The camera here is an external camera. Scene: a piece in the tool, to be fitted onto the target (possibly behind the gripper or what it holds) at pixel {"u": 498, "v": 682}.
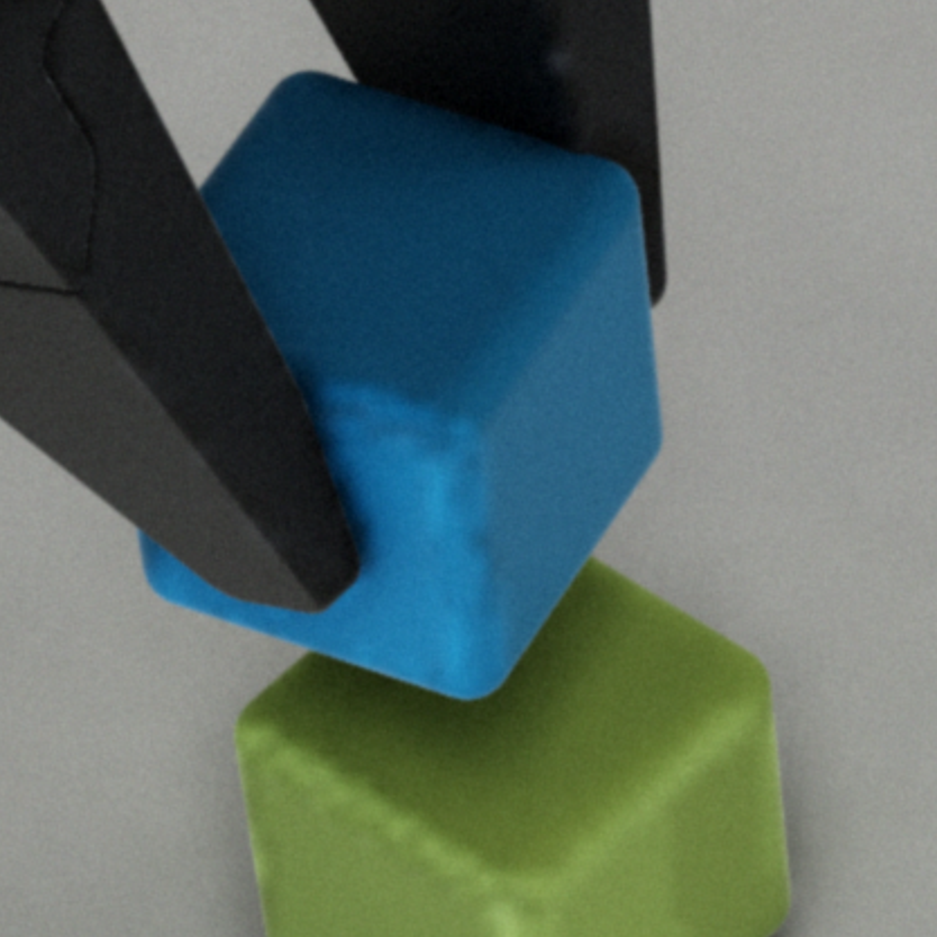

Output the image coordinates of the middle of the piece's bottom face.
[407, 528]
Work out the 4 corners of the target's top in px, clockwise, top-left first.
[224, 710], [487, 482], [772, 654], [509, 890]
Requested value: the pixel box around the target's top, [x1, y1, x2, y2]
[224, 482, 772, 890]
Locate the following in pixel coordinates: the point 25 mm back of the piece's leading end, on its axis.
[370, 251]
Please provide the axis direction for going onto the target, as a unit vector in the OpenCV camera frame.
[0.09, 0.65, 0.76]
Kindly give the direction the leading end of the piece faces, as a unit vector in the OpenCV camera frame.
[0.09, 0.65, 0.75]
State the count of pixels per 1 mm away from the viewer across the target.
11.5
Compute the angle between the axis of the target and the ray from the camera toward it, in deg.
42.3°
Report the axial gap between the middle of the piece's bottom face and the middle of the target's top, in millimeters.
10.6 mm
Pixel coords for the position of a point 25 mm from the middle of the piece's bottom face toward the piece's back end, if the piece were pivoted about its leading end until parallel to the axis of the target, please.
[369, 253]
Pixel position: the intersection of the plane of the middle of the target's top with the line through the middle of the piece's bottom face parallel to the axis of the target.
[423, 639]
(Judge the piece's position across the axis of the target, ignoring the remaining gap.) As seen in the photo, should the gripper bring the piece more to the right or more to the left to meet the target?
It should bring it more to the right.
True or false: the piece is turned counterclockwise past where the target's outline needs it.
True
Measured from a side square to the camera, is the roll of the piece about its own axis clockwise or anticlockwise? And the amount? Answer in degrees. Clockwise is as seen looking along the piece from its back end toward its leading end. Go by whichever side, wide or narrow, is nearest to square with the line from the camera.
clockwise, 33.7°
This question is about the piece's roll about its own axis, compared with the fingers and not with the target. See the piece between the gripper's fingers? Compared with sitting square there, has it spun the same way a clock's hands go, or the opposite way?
It has spun the opposite way to a clock's hands, by 11.9°.
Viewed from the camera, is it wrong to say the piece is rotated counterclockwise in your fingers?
No
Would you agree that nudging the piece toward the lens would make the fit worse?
No
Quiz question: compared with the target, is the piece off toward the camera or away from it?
Away from it
